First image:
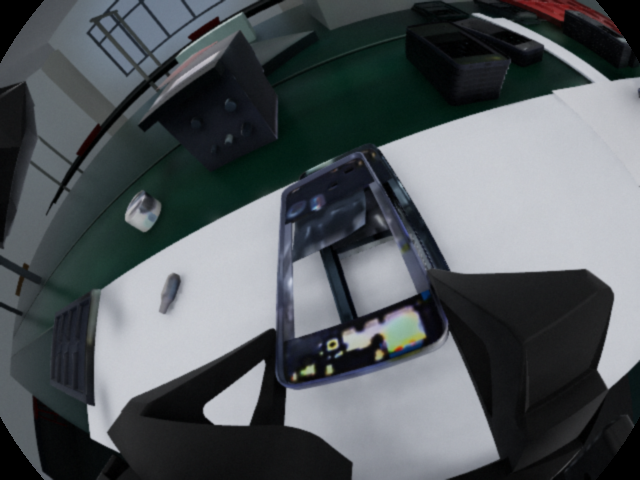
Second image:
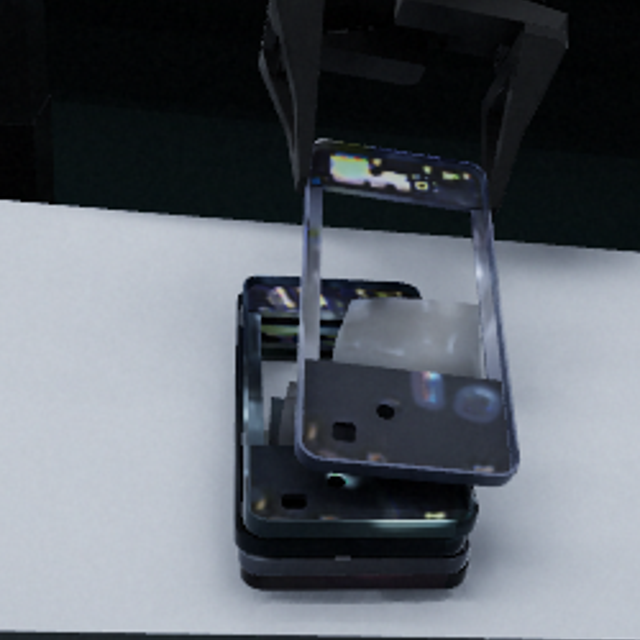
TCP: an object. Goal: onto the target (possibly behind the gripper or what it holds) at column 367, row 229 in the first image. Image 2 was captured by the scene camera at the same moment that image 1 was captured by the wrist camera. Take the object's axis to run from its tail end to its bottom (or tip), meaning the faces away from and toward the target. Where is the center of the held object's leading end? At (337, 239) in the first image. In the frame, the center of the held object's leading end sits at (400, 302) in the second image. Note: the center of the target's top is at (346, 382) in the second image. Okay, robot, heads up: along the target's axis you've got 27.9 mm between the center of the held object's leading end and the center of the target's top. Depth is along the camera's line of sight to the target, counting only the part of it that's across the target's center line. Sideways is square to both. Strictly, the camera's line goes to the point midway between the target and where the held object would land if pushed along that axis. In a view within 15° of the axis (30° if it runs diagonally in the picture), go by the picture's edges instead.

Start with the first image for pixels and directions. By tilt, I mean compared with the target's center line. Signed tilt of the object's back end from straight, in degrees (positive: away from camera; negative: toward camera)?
+18°

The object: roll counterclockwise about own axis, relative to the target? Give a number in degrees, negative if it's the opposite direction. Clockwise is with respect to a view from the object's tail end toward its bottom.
-2

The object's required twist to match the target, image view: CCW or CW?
CCW

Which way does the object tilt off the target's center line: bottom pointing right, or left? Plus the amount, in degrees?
2° right

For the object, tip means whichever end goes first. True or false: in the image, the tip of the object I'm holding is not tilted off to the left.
True

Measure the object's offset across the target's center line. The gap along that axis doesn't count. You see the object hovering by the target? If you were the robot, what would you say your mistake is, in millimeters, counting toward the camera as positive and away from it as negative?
+13 mm

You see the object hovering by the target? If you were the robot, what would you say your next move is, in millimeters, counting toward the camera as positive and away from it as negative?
-13 mm

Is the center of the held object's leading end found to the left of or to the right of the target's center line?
Left
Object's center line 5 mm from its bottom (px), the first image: (333, 234)
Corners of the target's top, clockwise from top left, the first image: (296, 176), (372, 141), (470, 313), (352, 361)
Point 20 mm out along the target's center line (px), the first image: (361, 214)
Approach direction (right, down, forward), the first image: [0.36, 0.43, 0.83]
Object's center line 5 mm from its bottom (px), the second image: (403, 293)
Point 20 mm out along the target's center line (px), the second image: (351, 337)
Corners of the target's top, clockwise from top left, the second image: (241, 274), (418, 283), (484, 524), (242, 524)
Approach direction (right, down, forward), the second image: [-0.15, 0.86, 0.49]
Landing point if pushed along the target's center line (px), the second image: (392, 363)
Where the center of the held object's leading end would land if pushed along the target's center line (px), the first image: (349, 256)

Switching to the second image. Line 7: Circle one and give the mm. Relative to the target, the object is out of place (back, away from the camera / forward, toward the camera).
Back, away from the camera, 18 mm

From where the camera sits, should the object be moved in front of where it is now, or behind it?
in front

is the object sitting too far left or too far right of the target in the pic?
too far right
